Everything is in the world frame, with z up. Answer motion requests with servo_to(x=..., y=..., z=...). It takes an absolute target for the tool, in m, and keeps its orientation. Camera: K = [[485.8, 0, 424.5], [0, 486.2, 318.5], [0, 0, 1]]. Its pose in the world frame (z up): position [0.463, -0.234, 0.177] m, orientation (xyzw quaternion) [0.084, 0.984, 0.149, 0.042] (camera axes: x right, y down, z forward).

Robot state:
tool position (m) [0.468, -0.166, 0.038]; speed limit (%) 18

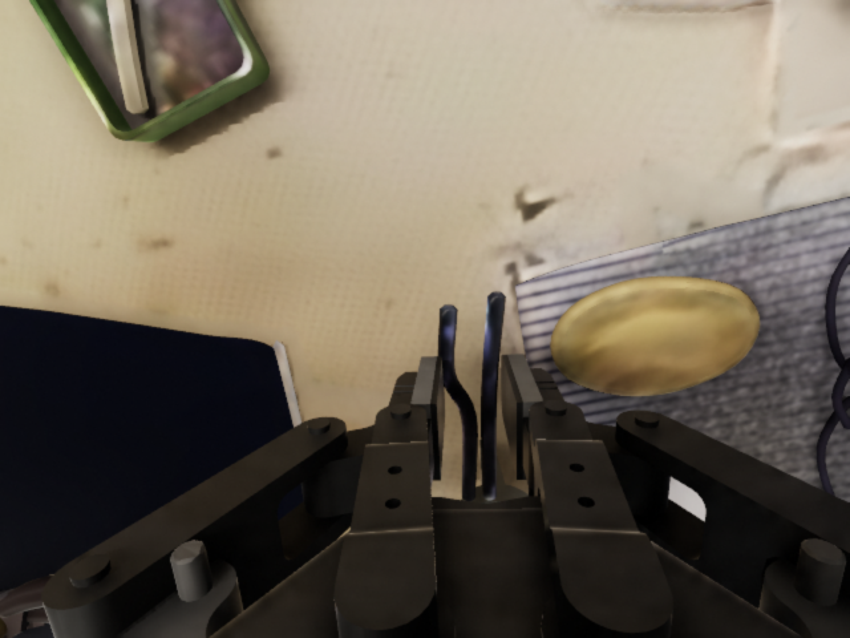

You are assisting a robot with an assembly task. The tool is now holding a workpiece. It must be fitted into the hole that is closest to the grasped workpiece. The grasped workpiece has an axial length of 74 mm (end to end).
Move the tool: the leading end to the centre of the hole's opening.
servo_to(x=0.462, y=-0.164, z=0.040)
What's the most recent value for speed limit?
18%
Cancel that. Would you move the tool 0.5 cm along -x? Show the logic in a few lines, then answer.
Now at [0.468, -0.166, 0.038]
Move by [-0.005, 0.000, 0.000]
x: 0.468 - 0.005 = 0.463
y: -0.166 + 0.000 = -0.166
z: 0.038 + 0.000 = 0.038
=> servo_to(x=0.463, y=-0.166, z=0.038)
